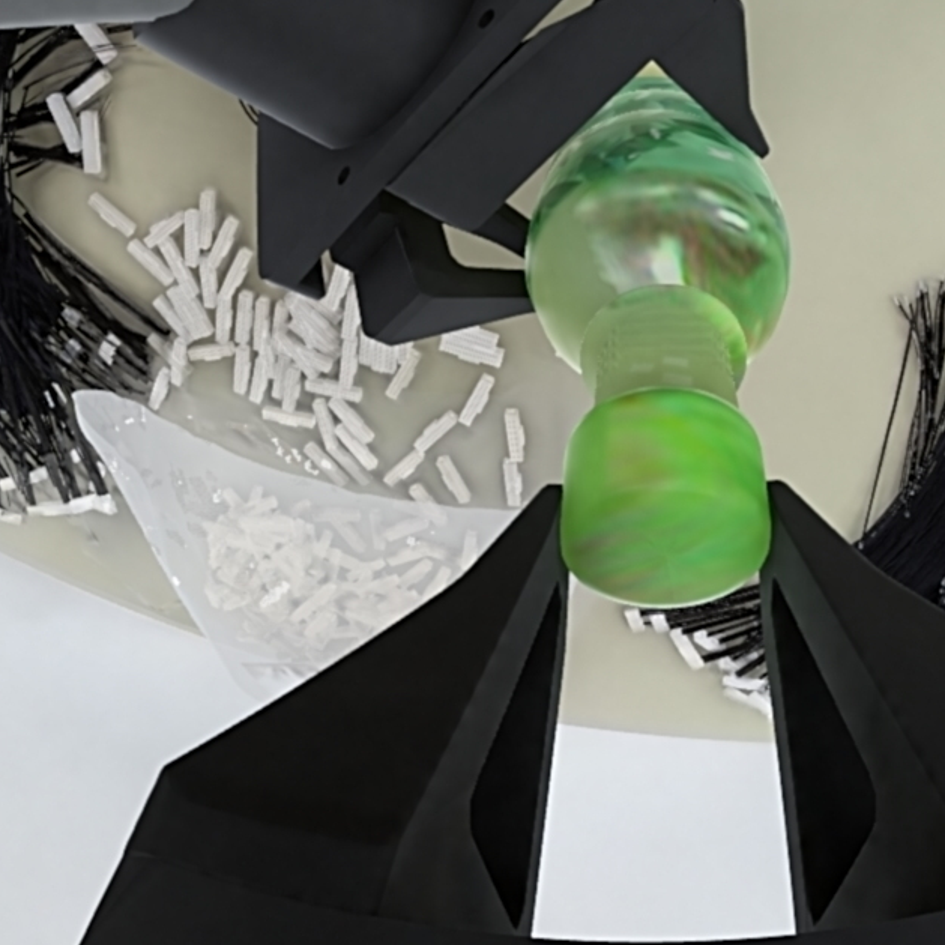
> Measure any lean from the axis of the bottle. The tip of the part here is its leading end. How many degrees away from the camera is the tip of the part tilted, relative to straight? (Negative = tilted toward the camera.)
-8°

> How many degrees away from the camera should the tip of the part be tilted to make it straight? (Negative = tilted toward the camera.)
8°

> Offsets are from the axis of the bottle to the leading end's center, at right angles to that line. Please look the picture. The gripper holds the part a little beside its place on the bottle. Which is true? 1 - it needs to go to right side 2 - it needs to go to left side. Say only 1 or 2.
1

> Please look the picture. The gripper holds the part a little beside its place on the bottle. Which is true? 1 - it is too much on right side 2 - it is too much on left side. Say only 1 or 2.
2

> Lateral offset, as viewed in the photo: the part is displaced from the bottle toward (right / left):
Left
